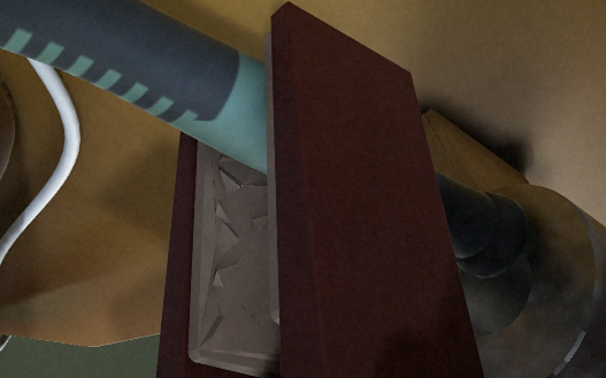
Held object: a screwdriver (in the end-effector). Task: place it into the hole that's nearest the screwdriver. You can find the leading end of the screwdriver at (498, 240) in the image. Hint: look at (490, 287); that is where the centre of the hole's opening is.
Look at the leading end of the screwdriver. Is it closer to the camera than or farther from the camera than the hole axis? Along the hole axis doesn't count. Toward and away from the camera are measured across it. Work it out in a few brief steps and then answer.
Leading end at (498, 240), hole at (490, 287)
Gap along the axis ≈ 0.0 mm
Pushed straight in, it lands at (498, 240)
Its miss has a component of 17.0 px farther from the camera
Scale that way ≈ 4.33 px/mm
Offset = 17.0 / 4.33 = 3.9 mm
Answer: Farther
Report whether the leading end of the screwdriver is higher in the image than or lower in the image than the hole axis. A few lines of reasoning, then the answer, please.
Leading end at (498, 240), hole at (490, 287)
Gap along the axis ≈ 0.0 mm
Pushed straight in, it lands at (498, 240)
Its miss has a component of 44.7 px up in the image
Scale that way ≈ 5.79 px/mm
Offset = 44.7 / 5.79 = 7.7 mm
Answer: Higher
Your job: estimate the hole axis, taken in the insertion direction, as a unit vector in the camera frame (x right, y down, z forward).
[0.74, 0.46, 0.49]
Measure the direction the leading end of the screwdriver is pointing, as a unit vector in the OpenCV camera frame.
[0.74, 0.39, 0.55]
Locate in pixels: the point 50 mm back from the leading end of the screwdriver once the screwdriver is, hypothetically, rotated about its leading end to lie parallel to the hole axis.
(275, 100)
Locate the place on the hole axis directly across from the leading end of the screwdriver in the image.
(490, 287)
